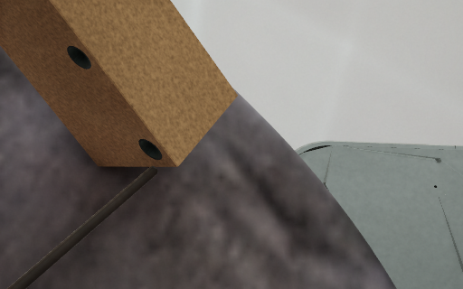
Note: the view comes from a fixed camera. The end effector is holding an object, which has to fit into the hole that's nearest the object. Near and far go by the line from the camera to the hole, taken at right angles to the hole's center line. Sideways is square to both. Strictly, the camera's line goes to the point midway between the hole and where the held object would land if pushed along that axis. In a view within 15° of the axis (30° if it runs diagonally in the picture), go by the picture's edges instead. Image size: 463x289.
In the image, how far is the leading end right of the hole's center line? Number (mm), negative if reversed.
6.5
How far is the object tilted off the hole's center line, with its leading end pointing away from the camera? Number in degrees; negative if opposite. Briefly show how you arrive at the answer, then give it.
If it were straight, the object would be seen about 65° from end-on
It's seen about 71° from end-on
Its rear end leans 71 - 65 = 6° away from the camera, so its leading end points toward the camera
Answer: -6
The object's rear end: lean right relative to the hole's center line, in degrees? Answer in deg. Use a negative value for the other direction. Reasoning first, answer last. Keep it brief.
Leading end at (155, 168)
50 mm back along its center line: (60, 250)
If it were straight, that would be at (76, 261)
The difference has a component of 18.9 px left
At about 2.66 px/mm, that's 18.9 / 2.66 = 7.1 mm
Its rear end leans asin(7.1 / 50) = 8° that way, so its leading end points right
Answer: -8
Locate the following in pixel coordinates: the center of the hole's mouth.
(150, 149)
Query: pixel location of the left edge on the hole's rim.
(140, 141)
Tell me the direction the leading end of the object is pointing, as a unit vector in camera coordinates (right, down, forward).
[0.69, -0.61, 0.39]
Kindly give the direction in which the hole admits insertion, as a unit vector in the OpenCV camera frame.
[0.56, -0.68, 0.47]
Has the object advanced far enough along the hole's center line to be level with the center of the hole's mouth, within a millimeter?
No
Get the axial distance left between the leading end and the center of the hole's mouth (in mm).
5.3 mm
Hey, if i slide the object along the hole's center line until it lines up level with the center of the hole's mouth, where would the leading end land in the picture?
(163, 159)
